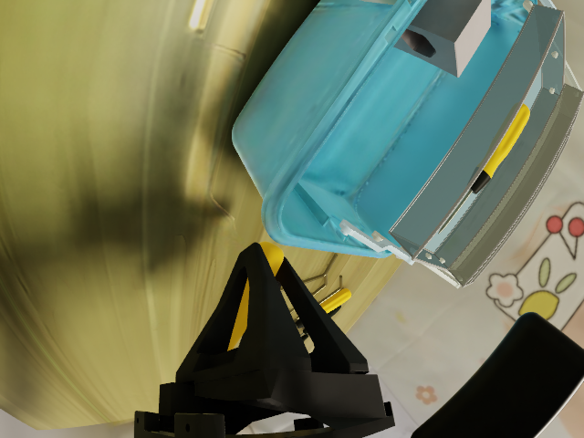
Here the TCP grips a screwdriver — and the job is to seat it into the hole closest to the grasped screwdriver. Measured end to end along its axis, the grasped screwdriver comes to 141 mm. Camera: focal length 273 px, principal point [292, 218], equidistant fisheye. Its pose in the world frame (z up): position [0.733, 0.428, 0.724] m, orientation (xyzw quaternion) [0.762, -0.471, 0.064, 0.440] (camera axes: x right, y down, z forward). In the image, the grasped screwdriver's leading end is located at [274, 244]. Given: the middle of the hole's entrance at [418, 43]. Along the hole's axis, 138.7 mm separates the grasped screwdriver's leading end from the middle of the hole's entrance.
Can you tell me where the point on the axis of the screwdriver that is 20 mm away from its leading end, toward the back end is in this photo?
[257, 276]
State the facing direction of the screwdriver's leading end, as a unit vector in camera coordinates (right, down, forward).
[0.46, -0.88, 0.13]
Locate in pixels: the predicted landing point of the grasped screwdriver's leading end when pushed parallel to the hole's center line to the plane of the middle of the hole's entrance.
[421, 36]
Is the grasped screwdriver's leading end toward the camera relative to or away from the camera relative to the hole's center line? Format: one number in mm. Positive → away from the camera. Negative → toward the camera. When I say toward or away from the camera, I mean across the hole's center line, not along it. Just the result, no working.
-9.3
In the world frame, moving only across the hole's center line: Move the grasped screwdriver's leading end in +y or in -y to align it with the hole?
-y
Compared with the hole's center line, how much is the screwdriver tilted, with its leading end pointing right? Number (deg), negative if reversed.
-8
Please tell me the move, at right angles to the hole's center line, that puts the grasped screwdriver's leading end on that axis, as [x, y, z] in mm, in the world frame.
[0.0, -7.6, -5.3]
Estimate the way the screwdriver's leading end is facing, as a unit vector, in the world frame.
[0.89, -0.25, -0.38]
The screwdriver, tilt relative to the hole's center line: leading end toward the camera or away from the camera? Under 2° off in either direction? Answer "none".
Away
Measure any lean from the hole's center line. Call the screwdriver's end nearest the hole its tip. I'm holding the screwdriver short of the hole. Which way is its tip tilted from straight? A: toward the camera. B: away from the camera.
B
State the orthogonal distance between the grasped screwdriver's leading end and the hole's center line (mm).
9.3
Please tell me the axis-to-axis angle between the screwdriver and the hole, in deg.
27
